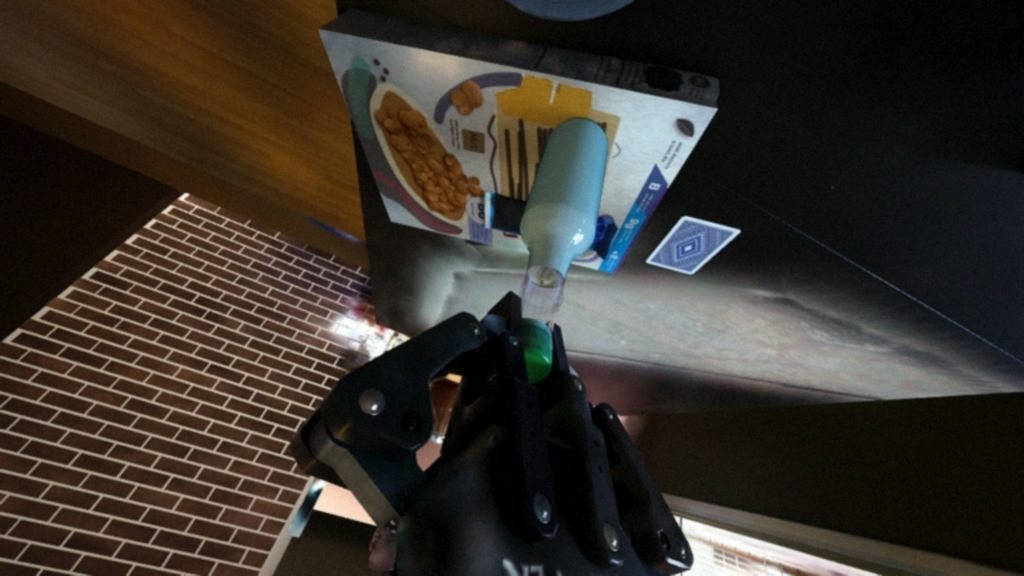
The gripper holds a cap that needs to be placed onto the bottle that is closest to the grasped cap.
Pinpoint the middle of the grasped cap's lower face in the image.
x=526, y=336

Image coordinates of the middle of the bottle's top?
x=533, y=326

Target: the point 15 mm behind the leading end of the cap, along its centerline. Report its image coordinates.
x=525, y=358

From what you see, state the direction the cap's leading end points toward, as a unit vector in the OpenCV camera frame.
[0.08, -0.59, 0.80]

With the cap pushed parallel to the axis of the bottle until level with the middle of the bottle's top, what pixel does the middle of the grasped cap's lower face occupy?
x=529, y=325

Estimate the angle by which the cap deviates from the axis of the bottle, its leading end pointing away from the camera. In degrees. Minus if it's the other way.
23

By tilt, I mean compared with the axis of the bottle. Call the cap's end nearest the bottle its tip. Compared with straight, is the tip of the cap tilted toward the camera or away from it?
The tip is tilted 23° away from the camera.

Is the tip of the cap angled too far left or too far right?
Too far left
